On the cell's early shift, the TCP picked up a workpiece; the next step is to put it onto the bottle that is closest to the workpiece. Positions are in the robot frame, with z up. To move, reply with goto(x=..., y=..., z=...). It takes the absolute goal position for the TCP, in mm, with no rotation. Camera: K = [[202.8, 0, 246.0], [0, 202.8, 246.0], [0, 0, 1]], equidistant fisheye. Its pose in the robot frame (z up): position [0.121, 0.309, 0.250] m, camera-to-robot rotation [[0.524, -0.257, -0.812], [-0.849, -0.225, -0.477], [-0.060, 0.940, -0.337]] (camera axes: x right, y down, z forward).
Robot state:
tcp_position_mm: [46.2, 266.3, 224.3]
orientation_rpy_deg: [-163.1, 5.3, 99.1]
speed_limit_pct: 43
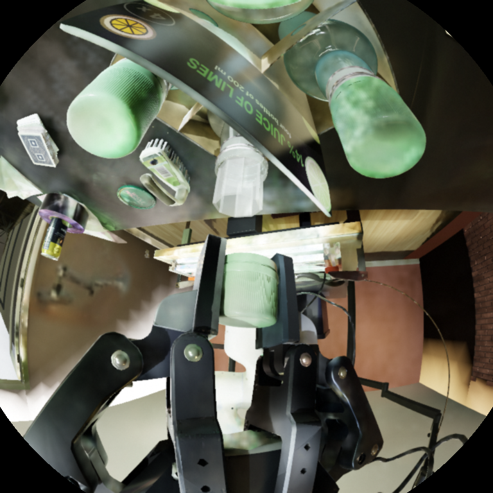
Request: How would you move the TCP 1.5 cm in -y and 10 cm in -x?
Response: goto(x=-53.8, y=251.3, z=224.3)
